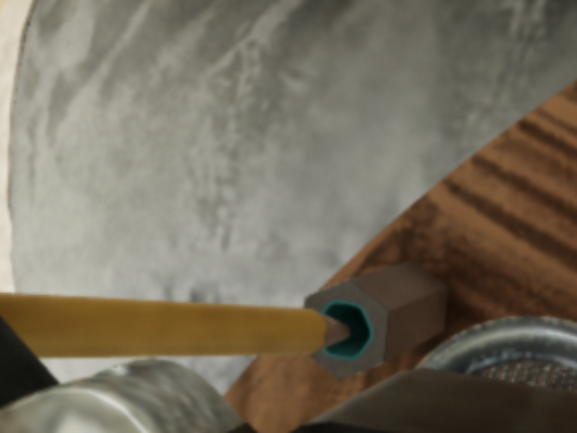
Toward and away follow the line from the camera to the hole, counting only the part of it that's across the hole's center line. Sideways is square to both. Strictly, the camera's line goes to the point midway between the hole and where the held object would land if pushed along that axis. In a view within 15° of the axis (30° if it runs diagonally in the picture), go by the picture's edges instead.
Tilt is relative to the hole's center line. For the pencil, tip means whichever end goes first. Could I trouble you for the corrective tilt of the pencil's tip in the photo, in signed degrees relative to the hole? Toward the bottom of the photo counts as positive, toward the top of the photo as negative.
-9°
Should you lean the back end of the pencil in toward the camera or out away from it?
toward
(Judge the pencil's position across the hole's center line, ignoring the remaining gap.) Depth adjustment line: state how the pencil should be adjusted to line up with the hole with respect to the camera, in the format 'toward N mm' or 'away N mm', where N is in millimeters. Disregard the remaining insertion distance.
away 2.4 mm
